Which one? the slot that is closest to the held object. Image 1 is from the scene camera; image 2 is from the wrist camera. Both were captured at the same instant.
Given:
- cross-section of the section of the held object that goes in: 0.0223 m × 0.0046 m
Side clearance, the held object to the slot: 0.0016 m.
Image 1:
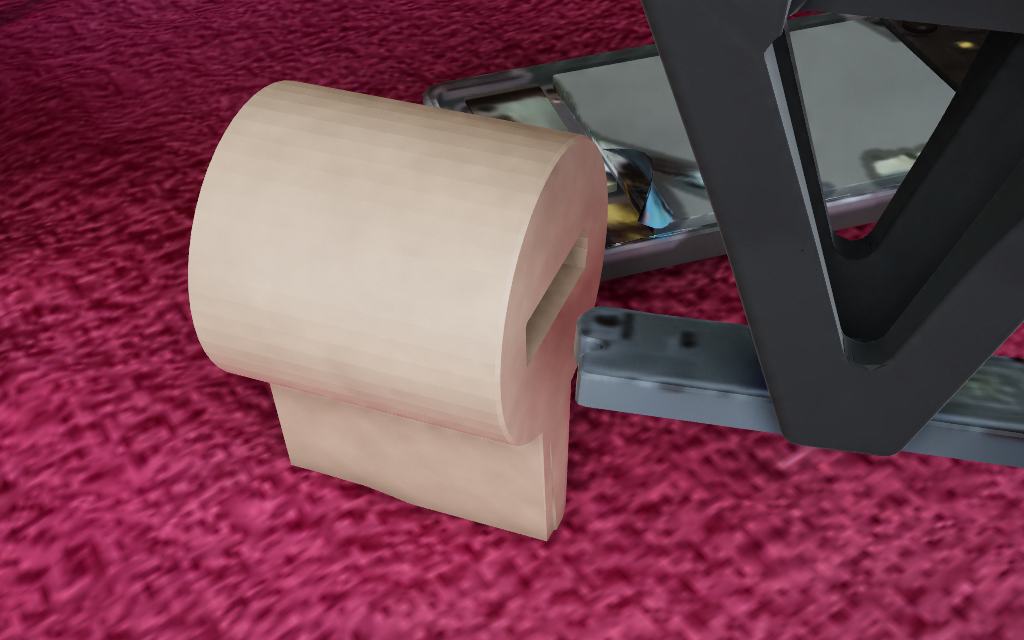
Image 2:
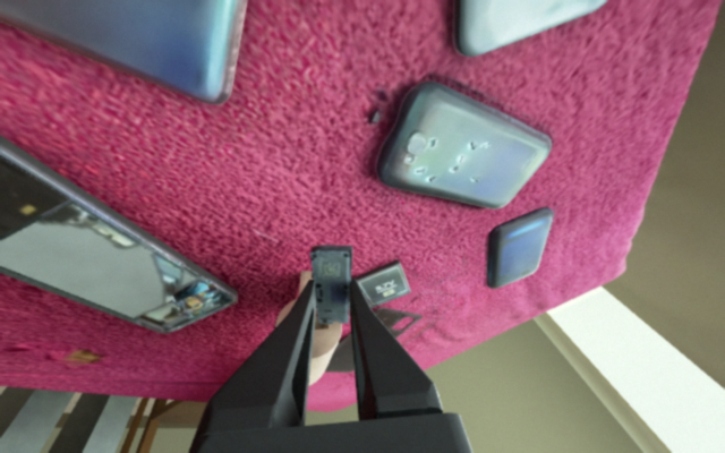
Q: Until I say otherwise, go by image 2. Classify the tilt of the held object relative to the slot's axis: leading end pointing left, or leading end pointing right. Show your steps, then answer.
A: Leading end at (333, 321)
50 mm back along its center line: (331, 269)
If it were straight, that would be at (353, 273)
The difference has a component of 21.7 px left
At about 1.79 px/mm, that's 21.7 / 1.79 = 12.1 mm
Its rear end leans asin(12.1 / 50) = 14° that way, so its leading end points right
Final answer: right
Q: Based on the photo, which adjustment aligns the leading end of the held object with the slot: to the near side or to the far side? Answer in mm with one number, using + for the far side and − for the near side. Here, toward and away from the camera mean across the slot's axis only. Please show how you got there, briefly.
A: Image 2: leading end at (333, 321), slot at (309, 324)
Image 1: leading end at (572, 350), slot at (558, 292)
Let g be the gap along the axis, d the offset away from image 2's camera, and s the offset to the right in image 2
s ≈ 14.6 mm
In image 2 it looks 5.3 mm out along the axis: 0.5 g + 0.86 d - 0.07 s = 5.3
In image 1 it looks 3.5 mm out along the axis: 0.96 g + 0.08 d - 0.26 s = 3.5
Solving: g = 7.3 mm, d = 3.1 mm
Final answer: -3.1
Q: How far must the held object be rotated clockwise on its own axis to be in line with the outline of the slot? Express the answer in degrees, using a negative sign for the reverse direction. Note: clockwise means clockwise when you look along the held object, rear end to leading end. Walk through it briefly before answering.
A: Across its leading end, its midline runs from (320, 321) to (347, 322)
Matched to the slot, that would run from (320, 324) to (346, 319)
So it's rolled about 14° clockwise
Final answer: -14
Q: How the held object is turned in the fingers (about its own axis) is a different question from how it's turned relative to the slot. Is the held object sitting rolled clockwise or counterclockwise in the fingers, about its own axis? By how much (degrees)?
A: clockwise, 5 degrees
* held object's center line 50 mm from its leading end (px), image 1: (952, 399)
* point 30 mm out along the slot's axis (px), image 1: (764, 338)
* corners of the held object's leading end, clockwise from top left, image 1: (579, 305), (576, 335), (564, 399), (567, 367)
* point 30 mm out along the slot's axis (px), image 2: (317, 298)
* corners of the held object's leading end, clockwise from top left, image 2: (320, 318), (347, 319), (346, 325), (319, 324)
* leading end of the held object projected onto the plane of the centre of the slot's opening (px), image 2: (331, 327)
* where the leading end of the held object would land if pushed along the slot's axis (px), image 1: (520, 338)
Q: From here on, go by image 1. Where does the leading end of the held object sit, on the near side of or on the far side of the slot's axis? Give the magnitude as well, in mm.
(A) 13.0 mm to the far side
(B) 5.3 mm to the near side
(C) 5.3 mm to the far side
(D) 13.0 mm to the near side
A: D
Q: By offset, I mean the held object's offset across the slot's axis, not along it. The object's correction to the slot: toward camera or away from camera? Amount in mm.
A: Away from camera, 13.0 mm.
